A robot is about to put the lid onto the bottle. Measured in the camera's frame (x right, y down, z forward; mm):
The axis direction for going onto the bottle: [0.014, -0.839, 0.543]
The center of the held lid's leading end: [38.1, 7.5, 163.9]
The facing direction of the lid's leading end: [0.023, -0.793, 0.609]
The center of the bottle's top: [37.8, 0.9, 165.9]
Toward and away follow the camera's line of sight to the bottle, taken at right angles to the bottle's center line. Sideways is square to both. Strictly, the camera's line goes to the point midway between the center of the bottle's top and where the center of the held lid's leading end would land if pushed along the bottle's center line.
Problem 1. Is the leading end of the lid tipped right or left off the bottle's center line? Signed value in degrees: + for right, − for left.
-1

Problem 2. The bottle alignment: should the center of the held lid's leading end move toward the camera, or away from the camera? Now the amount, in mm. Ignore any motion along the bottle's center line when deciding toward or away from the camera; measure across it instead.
2.0 mm toward

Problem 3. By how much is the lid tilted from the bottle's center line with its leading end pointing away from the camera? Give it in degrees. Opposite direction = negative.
+5
